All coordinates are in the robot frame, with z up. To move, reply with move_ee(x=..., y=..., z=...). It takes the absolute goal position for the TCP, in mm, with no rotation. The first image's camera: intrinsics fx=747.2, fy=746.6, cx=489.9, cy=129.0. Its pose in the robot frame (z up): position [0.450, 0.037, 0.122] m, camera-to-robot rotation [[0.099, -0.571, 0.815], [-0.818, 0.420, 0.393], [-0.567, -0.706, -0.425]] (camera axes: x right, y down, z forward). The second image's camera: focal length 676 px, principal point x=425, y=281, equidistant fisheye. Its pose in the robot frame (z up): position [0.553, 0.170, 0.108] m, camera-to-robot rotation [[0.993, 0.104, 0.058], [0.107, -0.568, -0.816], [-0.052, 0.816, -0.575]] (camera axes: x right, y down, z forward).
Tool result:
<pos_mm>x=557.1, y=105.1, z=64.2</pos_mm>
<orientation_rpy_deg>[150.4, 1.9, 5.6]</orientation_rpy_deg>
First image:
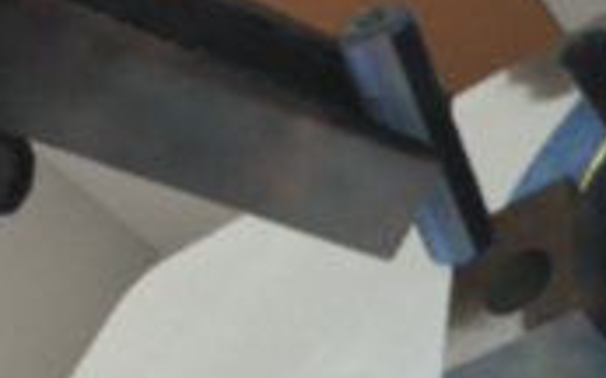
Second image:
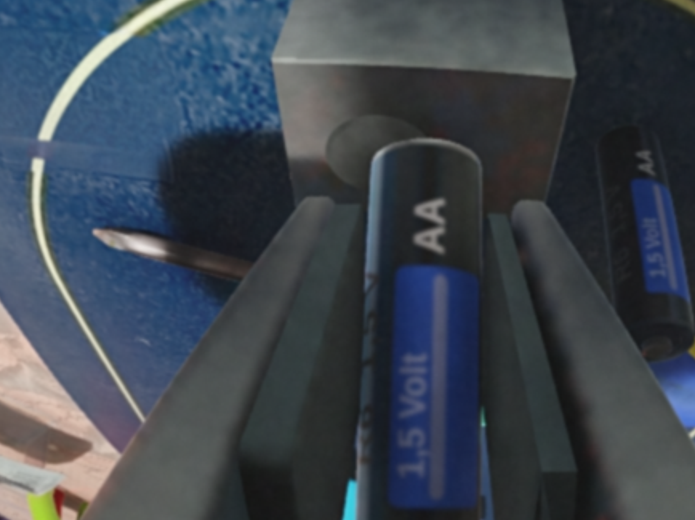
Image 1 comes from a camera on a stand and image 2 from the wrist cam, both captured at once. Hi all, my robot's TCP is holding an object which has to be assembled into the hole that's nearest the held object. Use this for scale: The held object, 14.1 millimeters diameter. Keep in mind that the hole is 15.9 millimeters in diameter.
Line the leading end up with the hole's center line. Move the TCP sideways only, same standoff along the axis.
move_ee(x=550.6, y=97.2, z=64.2)
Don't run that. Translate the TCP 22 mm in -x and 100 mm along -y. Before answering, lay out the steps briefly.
Now at x=557.1, y=105.1, z=64.2
Move by x=-22.0, y=-100.0, z=0.0
x: 557.1 - 22.0 = 535.1
y: 105.1 - 100.0 = 5.1
z: 64.2 + 0.0 = 64.2
=> move_ee(x=535.1, y=5.1, z=64.2)
